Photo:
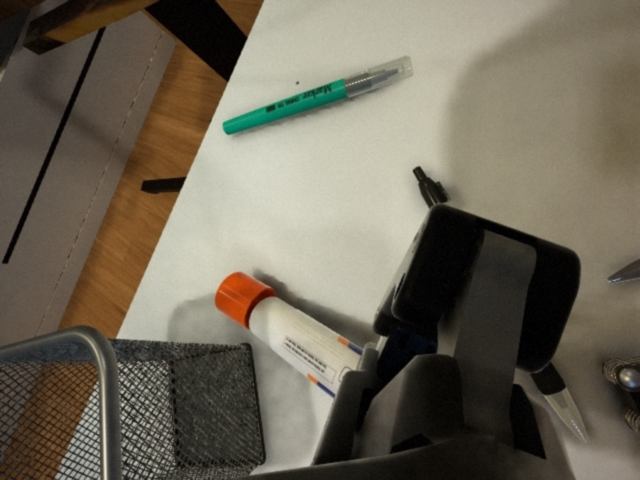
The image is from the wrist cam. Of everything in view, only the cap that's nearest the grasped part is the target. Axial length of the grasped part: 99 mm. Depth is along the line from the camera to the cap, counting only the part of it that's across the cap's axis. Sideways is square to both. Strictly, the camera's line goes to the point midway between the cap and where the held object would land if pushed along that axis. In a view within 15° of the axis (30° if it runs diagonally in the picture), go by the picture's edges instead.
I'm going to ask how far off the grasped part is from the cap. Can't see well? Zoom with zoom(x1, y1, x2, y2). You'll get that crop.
zoom(240, 260, 430, 450)
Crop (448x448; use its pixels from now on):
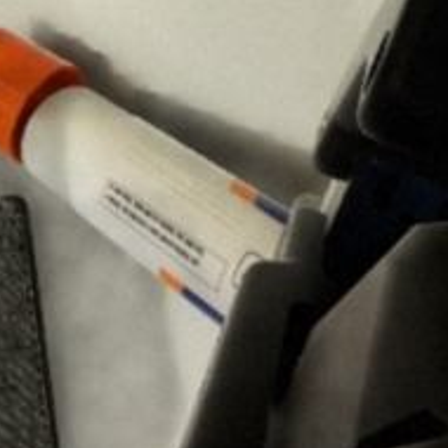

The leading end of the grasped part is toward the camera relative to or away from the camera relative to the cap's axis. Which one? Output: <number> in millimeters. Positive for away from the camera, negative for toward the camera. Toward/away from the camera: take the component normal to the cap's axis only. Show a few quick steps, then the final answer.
Leading end at (64, 133), cap at (49, 115)
Gap along the axis ≈ 5.0 mm
Pushed straight in, it lands at (49, 123)
Its miss has a component of 4.5 px away from the camera
Scale that way ≈ 1.91 px/mm
Offset = 4.5 / 1.91 = 2.4 mm
Answer: 2.4

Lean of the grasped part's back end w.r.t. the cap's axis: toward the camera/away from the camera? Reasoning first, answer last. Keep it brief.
If it were straight, the grasped part would be seen about 63° from end-on
It's seen about 46° from end-on
Its back end leans 63 - 46 = 17° toward the camera, so its leading end points away from the camera
Answer: toward
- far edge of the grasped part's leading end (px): (92, 150)
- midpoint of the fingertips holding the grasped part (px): (325, 302)
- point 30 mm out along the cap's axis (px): (144, 173)
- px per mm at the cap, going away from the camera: 1.9
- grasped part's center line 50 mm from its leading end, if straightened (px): (233, 236)
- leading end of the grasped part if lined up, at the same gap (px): (64, 124)
